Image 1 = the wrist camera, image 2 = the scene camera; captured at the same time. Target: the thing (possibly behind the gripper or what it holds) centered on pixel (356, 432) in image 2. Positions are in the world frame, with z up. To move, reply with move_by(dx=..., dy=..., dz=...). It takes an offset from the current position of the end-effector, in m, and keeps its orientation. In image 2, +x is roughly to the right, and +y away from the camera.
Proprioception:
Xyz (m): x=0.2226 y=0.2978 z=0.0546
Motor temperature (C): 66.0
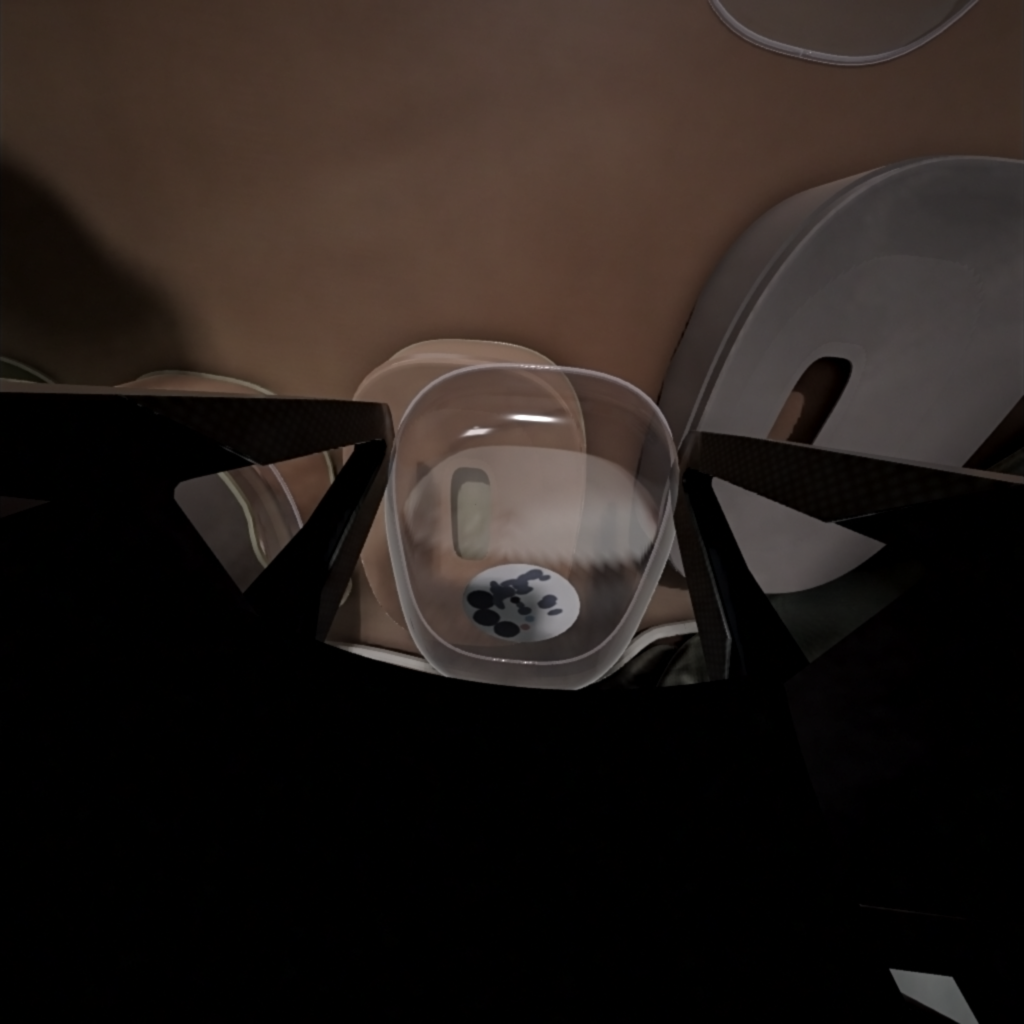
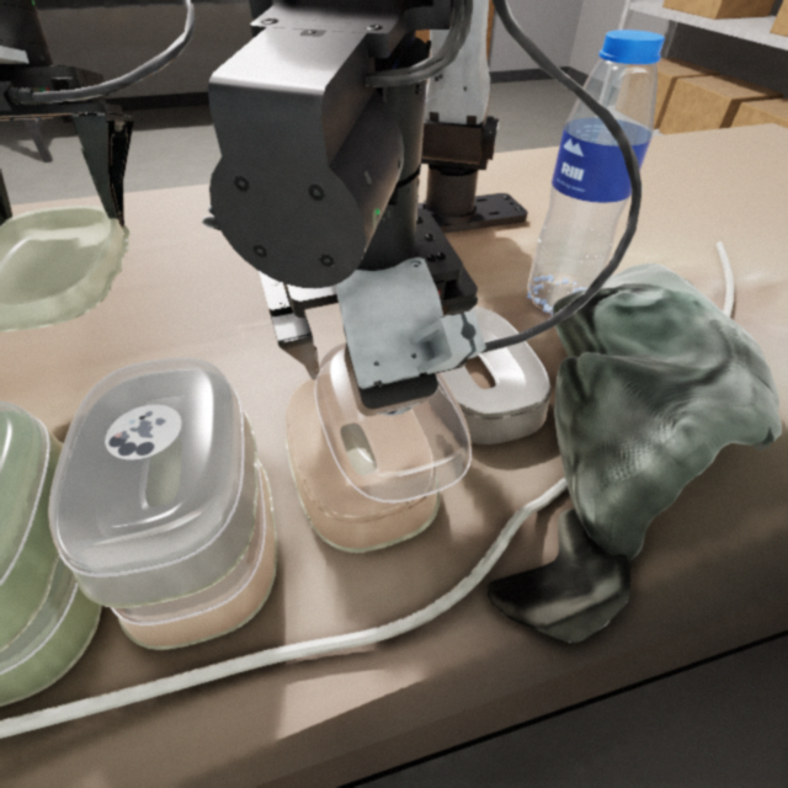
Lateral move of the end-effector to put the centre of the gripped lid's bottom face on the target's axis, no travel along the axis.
move_by(dx=-0.0217, dy=-0.0112, dz=0.0000)
